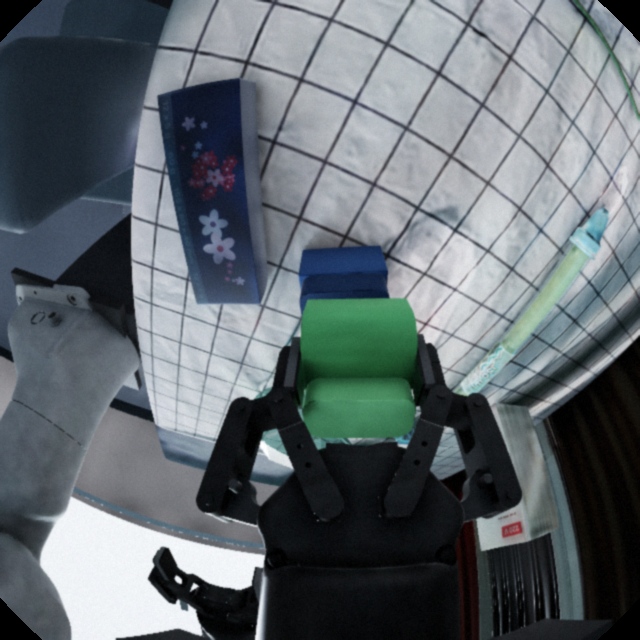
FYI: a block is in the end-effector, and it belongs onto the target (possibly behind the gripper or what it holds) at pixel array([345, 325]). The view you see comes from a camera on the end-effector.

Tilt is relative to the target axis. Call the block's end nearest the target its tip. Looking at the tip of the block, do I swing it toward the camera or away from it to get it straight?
Toward

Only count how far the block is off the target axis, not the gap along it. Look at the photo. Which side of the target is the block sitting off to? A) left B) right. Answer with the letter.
B
